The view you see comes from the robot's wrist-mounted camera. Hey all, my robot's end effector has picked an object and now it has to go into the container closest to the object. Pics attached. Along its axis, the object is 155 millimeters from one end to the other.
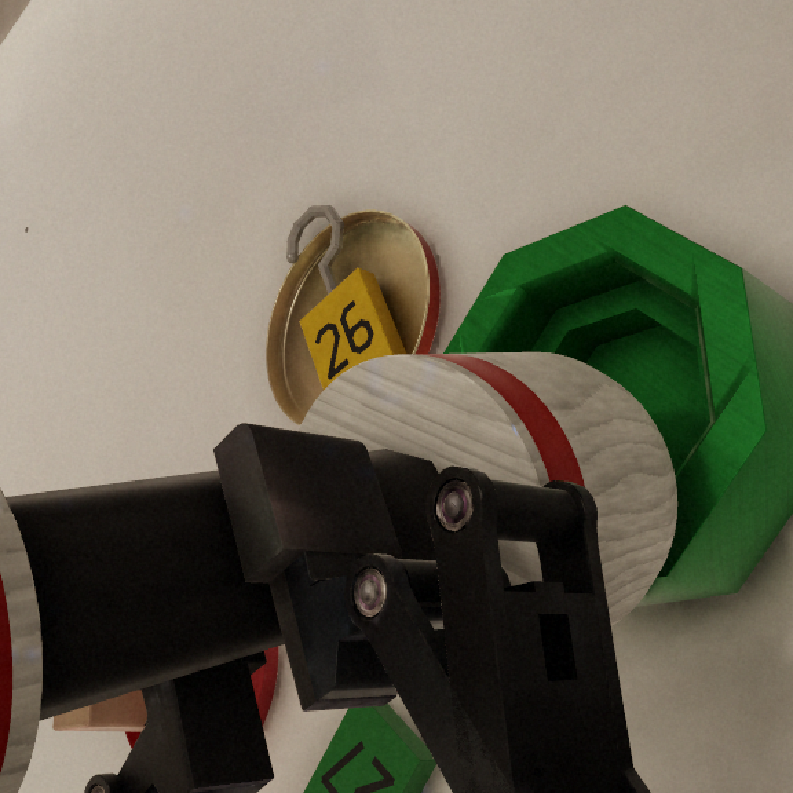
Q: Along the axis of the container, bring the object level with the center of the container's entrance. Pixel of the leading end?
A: (583,498)
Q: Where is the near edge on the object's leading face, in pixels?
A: (677,533)
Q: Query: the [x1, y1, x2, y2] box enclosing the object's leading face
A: [452, 360, 679, 622]
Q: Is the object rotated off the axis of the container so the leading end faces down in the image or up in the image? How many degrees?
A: Up, 14°
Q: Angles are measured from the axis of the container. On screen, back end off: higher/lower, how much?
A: Lower, 14°
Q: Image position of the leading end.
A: (557,491)
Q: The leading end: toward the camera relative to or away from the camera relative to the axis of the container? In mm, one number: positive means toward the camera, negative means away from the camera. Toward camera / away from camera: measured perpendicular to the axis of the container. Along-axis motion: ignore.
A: +10
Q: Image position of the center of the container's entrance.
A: (575,396)
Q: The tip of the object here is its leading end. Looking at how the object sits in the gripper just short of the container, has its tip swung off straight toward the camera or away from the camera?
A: Its tip has swung 9° away from the camera.
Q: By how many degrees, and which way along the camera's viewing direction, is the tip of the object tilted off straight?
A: 9° away from the camera
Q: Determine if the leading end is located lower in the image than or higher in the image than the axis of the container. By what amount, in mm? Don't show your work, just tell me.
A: Lower, 18 mm
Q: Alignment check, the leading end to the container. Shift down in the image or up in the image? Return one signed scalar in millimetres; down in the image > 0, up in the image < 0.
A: -18
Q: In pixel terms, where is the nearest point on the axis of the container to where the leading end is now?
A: (550,385)
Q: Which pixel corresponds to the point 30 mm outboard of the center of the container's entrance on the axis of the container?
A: (482,357)
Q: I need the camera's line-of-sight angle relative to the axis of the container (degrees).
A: 37°
